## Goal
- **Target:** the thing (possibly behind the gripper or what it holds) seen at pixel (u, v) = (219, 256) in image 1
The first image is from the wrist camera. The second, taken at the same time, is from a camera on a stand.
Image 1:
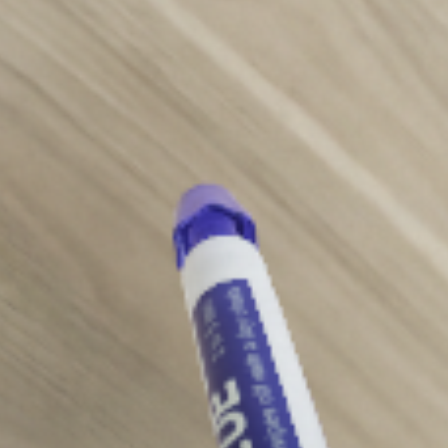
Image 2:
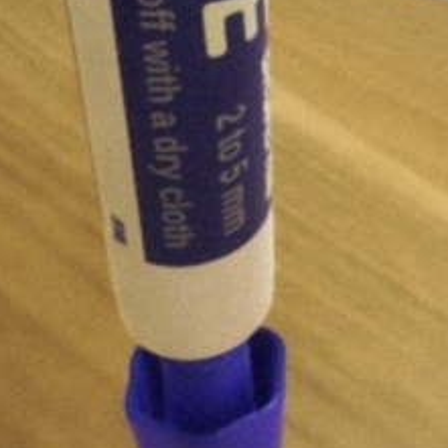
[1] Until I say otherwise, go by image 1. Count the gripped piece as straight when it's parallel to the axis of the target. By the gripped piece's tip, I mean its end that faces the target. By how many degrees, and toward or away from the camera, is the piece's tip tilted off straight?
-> 10 degrees, toward the camera.
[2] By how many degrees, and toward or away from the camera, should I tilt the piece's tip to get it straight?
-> 10 degrees, away from the camera.
